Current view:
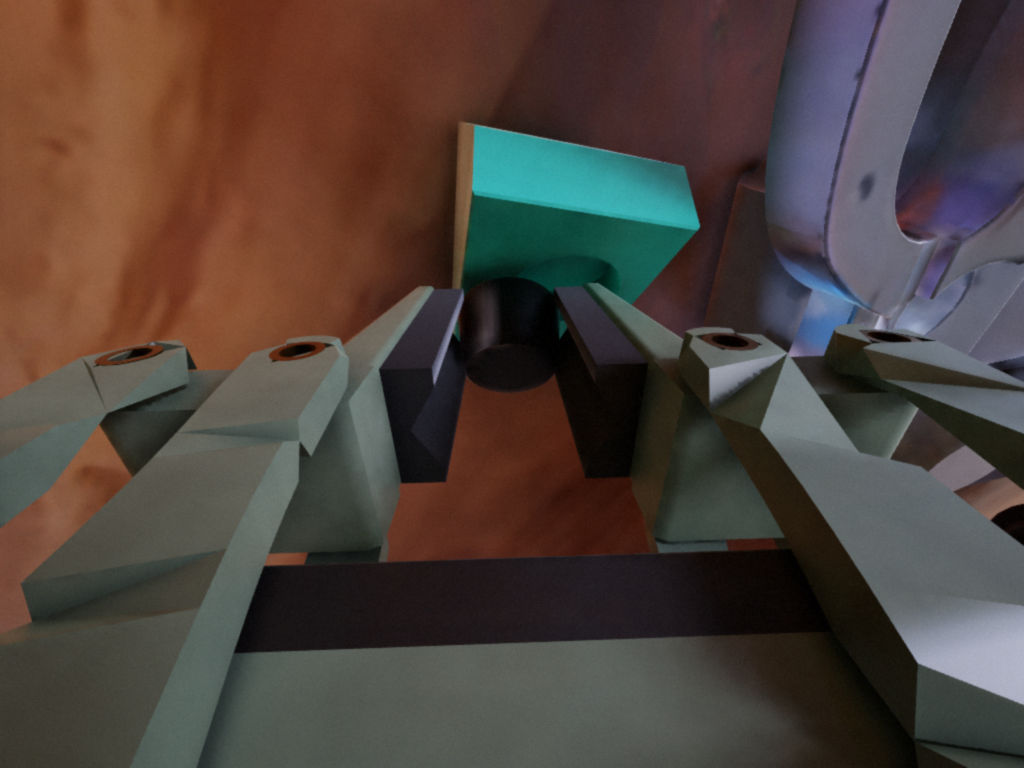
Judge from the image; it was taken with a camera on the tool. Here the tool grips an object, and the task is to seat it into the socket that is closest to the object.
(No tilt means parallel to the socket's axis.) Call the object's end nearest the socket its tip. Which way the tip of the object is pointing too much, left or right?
It points too much to the left.

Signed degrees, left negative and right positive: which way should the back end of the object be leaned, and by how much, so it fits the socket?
-2°

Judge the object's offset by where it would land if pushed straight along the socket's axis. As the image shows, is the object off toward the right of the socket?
No

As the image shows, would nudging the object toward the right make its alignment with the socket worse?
No

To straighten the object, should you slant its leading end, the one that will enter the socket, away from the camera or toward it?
toward

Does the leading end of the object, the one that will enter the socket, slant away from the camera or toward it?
away
